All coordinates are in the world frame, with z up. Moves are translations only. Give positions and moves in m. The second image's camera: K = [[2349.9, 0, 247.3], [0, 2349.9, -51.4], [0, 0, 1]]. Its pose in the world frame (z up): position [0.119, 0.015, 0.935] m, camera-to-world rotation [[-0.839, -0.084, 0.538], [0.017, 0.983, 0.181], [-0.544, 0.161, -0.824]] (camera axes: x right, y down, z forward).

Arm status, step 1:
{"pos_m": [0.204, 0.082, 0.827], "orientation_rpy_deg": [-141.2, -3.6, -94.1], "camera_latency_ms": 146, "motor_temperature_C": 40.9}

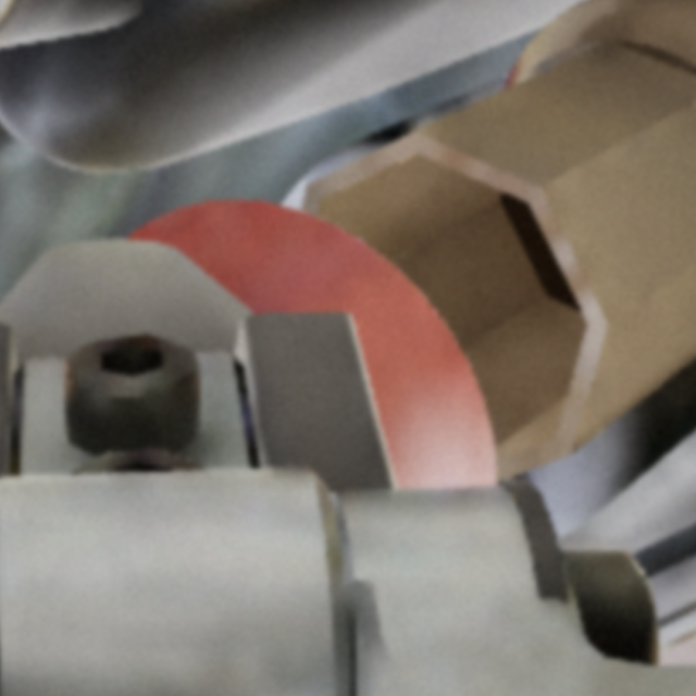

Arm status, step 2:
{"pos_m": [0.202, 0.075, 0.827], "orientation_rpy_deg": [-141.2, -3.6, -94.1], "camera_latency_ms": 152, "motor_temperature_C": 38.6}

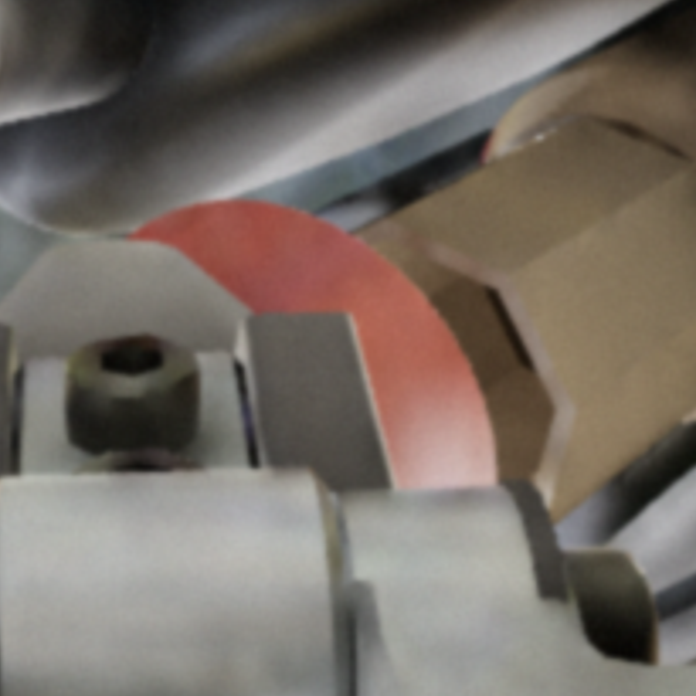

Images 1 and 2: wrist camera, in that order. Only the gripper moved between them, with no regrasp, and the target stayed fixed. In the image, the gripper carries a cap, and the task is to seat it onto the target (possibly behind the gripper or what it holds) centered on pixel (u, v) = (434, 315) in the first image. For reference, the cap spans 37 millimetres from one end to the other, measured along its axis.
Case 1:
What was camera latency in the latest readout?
152 ms
